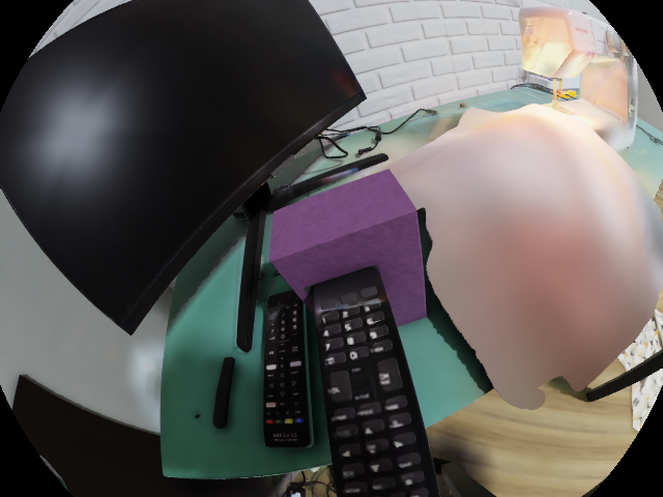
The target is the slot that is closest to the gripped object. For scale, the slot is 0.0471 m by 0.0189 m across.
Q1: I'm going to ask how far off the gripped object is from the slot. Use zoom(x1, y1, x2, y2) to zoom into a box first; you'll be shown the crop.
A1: zoom(140, 147, 490, 497)
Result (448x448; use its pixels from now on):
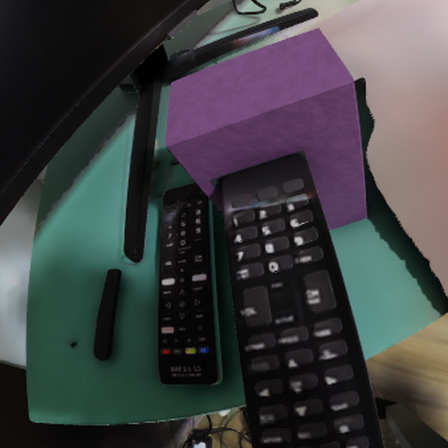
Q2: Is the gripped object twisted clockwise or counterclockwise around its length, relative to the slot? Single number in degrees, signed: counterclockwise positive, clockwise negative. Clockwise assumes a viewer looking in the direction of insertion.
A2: -1
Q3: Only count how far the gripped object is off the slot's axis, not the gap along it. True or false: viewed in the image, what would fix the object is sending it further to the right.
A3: False
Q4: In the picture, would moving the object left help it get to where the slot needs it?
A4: Yes
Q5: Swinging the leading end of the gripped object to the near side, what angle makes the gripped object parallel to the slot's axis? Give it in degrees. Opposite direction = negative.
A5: 0
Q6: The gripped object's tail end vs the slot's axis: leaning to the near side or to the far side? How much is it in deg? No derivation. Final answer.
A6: 0°
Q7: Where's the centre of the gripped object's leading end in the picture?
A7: (265, 172)
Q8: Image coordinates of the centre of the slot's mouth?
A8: (260, 176)
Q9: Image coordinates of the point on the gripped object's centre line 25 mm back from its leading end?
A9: (273, 212)
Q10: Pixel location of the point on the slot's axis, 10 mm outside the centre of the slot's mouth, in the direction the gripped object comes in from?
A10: (263, 191)
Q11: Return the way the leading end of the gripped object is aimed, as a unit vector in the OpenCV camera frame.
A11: [-0.12, -0.69, 0.71]
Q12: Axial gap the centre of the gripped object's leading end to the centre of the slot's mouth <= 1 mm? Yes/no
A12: yes
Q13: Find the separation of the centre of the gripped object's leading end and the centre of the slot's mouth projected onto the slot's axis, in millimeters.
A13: 0.1
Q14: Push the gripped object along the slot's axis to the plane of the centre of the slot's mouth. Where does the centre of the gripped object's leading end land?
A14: (265, 172)
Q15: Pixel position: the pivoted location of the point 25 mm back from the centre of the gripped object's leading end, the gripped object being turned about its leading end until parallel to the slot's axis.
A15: (273, 212)
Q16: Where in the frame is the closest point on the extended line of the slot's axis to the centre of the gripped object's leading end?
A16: (260, 176)
